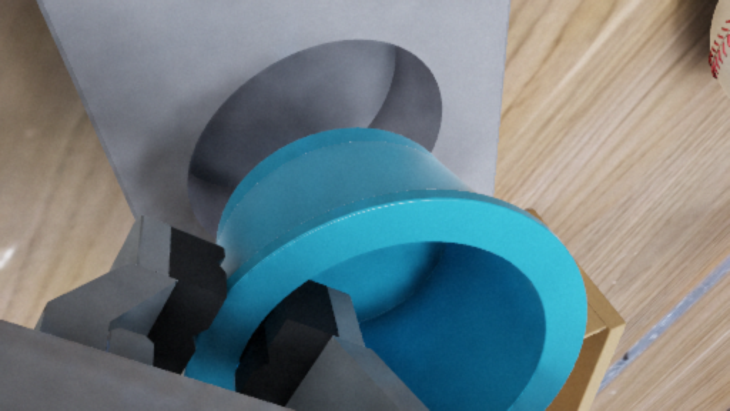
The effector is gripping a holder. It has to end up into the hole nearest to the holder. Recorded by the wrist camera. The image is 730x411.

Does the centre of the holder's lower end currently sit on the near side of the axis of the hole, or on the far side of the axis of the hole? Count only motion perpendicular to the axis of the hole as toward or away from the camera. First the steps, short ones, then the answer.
Leading end at (340, 235), hole at (321, 156)
Gap along the axis ≈ 21.8 mm
Pushed straight in, it lands at (302, 171)
Its miss has a component of 2.6 px to the far side
Scale that way ≈ 2.79 px/mm
Offset = 2.6 / 2.79 = 0.9 mm
Answer: Far side
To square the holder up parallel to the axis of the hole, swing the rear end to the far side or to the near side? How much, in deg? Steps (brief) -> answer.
If it were straight, the holder would be seen about 54° from end-on
It's seen about 39° from end-on
Its rear end leans 54 - 39 = 15° to the near side, so its leading end points to the far side
Answer: Far side, 15°
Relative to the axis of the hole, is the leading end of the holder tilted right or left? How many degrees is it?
Right, 5°
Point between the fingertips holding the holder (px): (227, 281)
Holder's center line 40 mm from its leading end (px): (391, 363)
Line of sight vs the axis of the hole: 49°
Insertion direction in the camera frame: [-0.43, -0.68, 0.60]
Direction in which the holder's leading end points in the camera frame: [-0.26, -0.55, 0.79]
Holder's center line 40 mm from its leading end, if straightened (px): (425, 381)
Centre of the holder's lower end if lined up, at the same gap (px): (360, 220)
